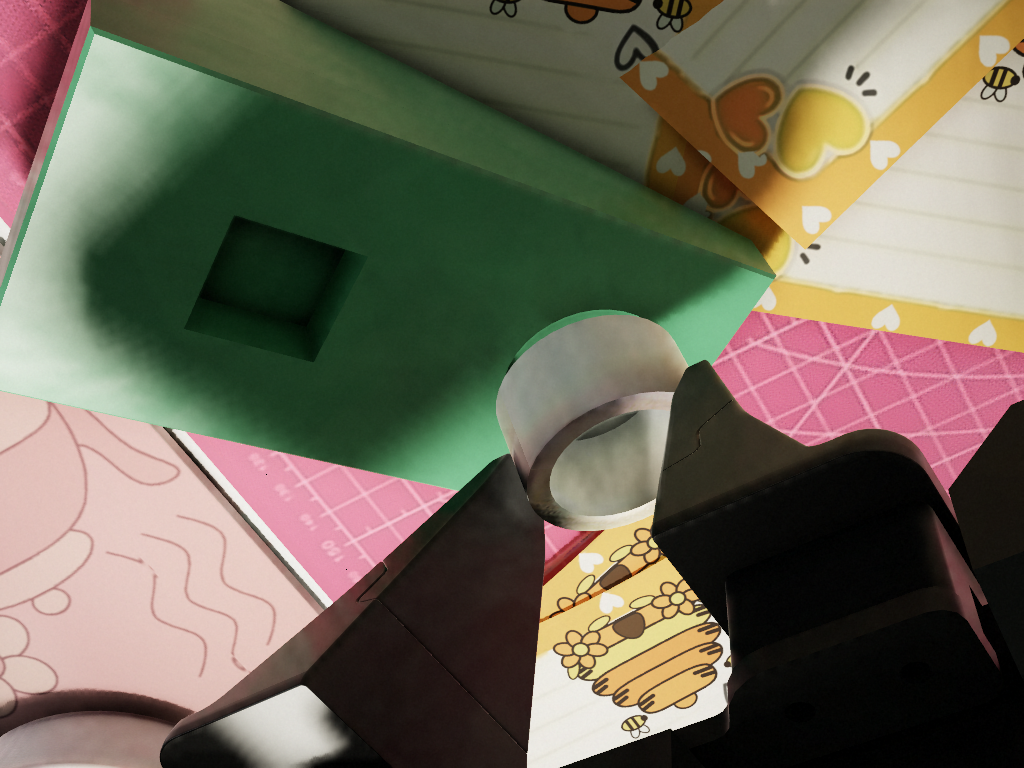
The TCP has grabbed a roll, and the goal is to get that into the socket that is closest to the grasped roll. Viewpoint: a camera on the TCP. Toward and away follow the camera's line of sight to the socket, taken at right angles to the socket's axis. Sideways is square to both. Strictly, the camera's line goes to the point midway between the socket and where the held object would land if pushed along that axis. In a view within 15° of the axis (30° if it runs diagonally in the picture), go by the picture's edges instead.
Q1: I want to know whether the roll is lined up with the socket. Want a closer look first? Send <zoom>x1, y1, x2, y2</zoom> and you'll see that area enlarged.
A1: <zoom>250, 40, 770, 560</zoom>
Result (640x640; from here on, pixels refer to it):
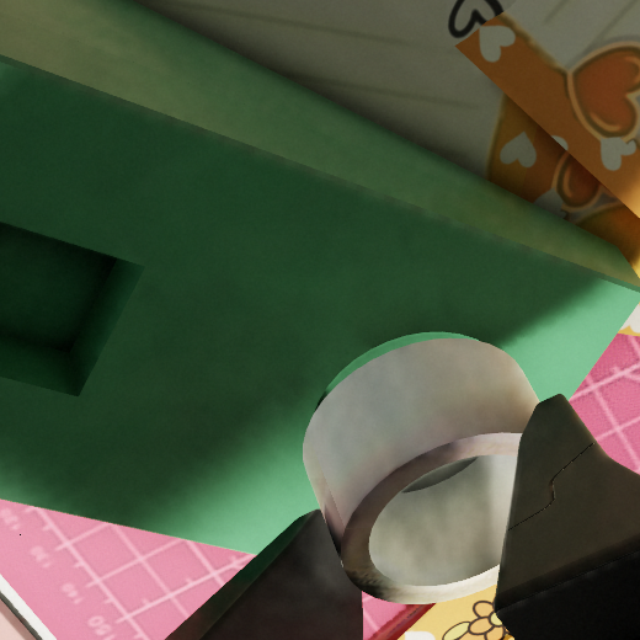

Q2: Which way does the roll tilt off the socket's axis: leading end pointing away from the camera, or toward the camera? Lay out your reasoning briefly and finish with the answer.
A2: If it were straight, the roll would be seen about 44° from end-on
It's seen about 50° from end-on
Its tail end leans 50 - 44 = 6° away from the camera, so its leading end points toward the camera
Answer: Toward

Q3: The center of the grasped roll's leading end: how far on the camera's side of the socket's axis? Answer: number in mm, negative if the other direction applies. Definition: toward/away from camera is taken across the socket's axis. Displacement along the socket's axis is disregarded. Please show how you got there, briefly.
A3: Leading end at (417,427), socket at (414,419)
Gap along the axis ≈ 22.6 mm
Pushed straight in, it lands at (375,337)
Its miss has a component of 90.1 px toward the camera
Scale that way ≈ 4.67 px/mm
Offset = 90.1 / 4.67 = 19.3 mm
Answer: 19.3
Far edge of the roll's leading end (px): (447,493)
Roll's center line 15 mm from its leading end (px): (452,503)
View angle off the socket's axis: 43°
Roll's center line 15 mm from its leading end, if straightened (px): (448,496)
